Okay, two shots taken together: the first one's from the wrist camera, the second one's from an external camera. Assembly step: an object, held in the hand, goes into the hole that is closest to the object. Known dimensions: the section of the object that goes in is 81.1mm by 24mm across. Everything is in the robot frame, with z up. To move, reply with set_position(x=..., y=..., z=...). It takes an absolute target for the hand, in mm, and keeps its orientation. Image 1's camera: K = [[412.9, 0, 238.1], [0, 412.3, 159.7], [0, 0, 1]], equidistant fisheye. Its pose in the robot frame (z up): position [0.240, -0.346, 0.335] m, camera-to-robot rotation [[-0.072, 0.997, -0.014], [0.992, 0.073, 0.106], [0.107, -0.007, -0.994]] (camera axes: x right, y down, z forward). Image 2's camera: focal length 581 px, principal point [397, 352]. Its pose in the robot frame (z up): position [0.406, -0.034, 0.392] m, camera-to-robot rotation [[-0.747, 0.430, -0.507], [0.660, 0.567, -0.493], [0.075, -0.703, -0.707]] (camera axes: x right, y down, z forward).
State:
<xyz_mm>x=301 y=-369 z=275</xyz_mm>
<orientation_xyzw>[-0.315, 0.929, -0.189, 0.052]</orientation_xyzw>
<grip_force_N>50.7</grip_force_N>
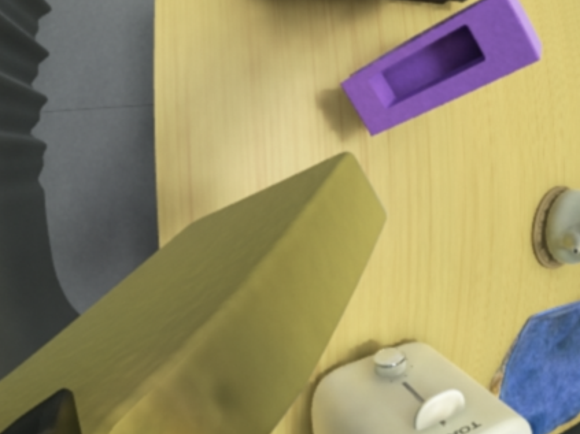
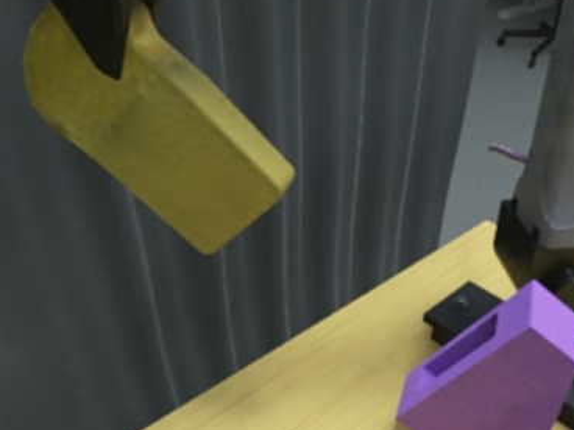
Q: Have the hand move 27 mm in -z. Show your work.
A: Now at x=301 y=-369 z=275
Move by x=0 y=0 z=-27
x: 301 + 0 = 301
y: -369 + 0 = -369
z: 275 - 27 = 248
Answer: set_position(x=301, y=-369, z=248)
